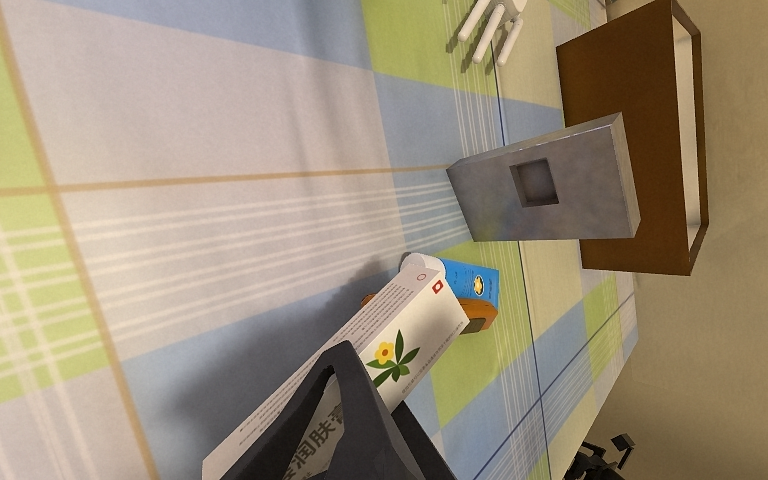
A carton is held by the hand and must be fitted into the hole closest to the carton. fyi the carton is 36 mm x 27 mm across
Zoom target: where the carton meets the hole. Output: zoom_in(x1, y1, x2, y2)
zoom_in(270, 10, 740, 480)
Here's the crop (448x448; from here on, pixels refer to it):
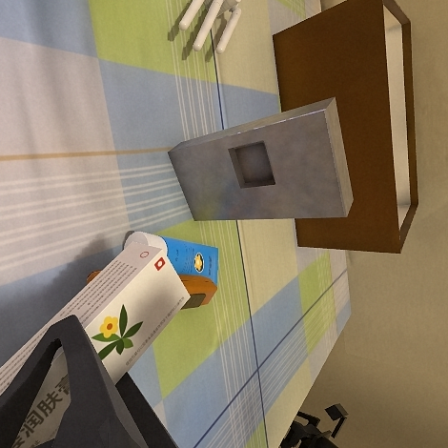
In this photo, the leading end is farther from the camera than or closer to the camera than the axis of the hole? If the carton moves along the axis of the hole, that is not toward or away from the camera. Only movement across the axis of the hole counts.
farther
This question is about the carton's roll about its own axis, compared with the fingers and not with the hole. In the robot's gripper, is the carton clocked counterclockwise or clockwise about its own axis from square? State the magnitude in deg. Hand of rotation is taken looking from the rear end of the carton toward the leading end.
0.8° counterclockwise
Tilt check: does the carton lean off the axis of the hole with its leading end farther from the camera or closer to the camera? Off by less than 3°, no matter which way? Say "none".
closer
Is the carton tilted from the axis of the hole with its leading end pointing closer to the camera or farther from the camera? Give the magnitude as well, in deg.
11.7° closer
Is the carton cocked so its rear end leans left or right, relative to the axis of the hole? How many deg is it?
1.3° left
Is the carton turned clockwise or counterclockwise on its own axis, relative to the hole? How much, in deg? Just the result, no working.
0.1° counterclockwise
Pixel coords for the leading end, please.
(160, 268)
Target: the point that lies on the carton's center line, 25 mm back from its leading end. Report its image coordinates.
(131, 299)
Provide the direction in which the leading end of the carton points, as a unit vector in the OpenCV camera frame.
[0.70, -0.61, 0.36]
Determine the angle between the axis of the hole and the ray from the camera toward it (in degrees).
31.2
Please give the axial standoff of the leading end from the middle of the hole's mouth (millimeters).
126.8
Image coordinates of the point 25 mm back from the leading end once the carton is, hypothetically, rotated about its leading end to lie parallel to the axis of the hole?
(134, 297)
